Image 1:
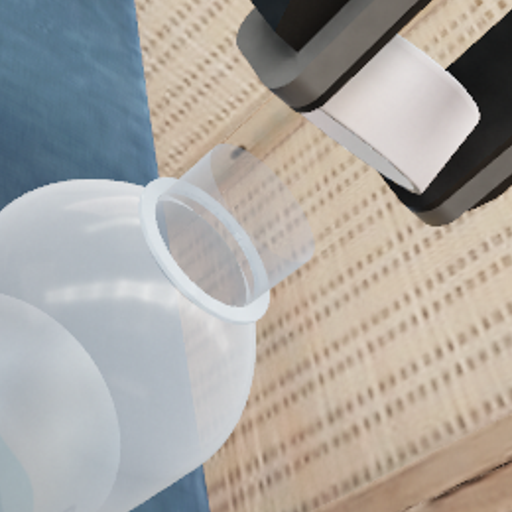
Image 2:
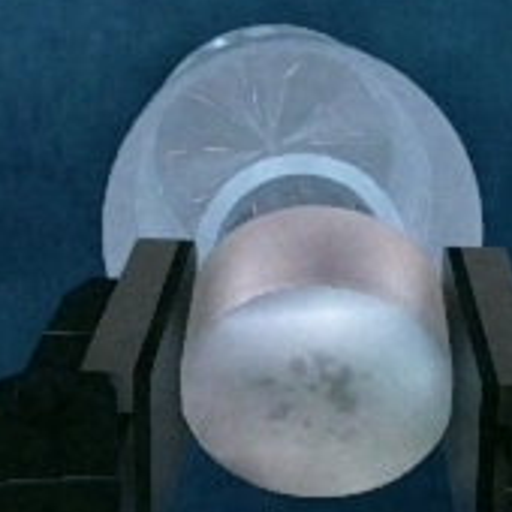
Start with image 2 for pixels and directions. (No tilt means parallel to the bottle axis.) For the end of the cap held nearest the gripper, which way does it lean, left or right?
left

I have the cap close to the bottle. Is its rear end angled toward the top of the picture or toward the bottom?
Bottom

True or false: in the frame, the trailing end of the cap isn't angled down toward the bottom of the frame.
False
